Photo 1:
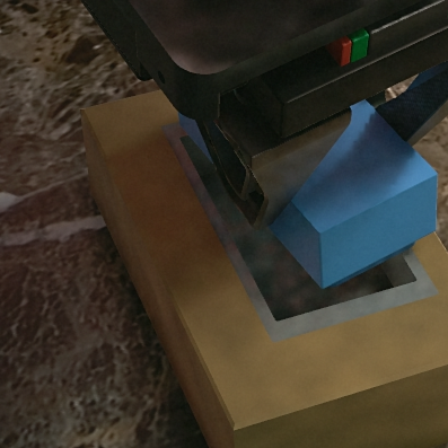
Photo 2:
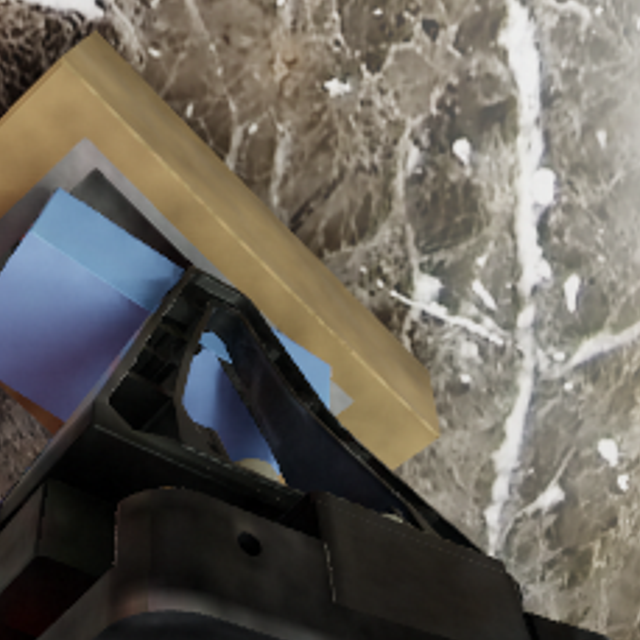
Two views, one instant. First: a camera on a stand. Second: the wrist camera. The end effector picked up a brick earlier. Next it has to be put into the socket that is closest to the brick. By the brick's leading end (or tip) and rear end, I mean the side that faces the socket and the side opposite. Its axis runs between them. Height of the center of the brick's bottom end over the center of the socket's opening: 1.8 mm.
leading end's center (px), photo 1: (305, 190)
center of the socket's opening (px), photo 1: (294, 206)
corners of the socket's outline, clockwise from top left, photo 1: (179, 137), (310, 104), (417, 280), (276, 321)
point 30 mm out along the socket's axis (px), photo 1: (292, 108)
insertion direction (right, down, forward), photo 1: [-0.05, 0.68, 0.73]
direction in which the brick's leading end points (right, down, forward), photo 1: [-0.02, 0.63, 0.78]
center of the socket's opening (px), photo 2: (154, 335)
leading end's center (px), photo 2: (158, 321)
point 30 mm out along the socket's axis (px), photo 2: (127, 414)
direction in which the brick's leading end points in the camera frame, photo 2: [0.08, -0.33, 0.94]
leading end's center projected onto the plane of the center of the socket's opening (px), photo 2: (159, 316)
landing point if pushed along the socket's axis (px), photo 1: (305, 196)

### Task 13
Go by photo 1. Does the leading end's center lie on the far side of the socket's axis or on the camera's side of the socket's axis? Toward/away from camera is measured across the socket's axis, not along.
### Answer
far side

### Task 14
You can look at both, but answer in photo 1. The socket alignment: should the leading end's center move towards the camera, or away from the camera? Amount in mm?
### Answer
3.5 mm towards

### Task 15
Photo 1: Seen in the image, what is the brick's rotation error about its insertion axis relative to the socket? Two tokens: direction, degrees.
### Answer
anticlockwise 11

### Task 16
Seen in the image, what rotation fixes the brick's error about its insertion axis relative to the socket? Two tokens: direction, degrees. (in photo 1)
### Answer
clockwise 11

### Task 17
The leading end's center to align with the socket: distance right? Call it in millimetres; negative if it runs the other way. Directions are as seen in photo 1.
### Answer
-2.7

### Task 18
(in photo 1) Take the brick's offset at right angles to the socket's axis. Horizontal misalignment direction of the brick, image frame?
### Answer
right

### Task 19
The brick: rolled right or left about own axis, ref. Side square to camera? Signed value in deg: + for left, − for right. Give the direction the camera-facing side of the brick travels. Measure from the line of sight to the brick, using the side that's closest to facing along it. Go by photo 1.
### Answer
-30

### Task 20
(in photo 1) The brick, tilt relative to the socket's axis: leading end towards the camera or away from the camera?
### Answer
away

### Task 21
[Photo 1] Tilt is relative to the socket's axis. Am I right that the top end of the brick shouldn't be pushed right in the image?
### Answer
No
